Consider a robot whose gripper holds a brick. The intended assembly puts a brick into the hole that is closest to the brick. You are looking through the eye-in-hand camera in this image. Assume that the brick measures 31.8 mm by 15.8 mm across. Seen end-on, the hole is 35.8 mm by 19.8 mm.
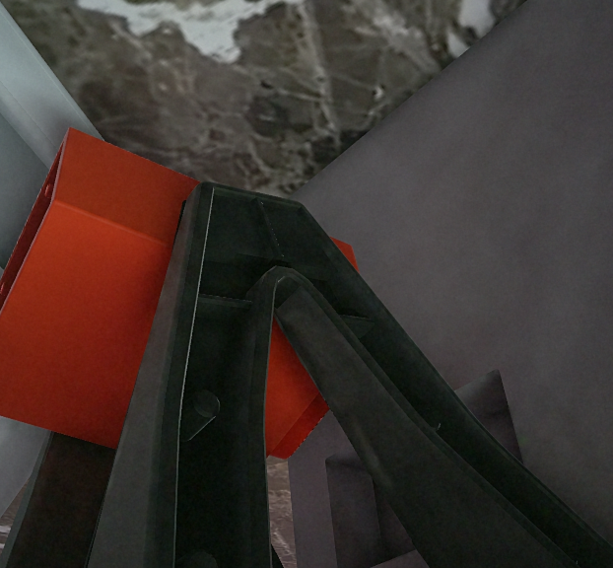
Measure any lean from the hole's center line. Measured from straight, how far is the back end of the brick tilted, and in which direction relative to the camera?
13°, away from the camera
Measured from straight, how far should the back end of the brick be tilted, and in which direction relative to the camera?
13°, toward the camera
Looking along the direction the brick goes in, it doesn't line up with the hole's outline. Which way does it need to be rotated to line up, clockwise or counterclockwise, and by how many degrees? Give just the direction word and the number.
clockwise 14
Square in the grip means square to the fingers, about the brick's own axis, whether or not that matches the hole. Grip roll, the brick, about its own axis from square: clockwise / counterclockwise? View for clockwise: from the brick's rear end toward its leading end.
Counterclockwise
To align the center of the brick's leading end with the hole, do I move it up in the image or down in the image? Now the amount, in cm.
Down, 0.91 cm
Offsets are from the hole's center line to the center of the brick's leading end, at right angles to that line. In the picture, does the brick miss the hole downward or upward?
It misses upward in the picture.
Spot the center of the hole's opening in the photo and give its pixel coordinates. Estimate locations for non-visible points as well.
[415, 478]
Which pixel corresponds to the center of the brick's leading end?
[327, 378]
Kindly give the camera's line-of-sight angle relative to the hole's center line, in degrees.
43 deg
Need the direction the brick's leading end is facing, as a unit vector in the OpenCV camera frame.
[0.87, 0.34, 0.35]
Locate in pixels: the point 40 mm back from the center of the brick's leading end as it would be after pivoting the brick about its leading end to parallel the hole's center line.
[57, 279]
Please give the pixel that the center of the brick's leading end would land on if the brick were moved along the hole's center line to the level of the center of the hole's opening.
[434, 418]
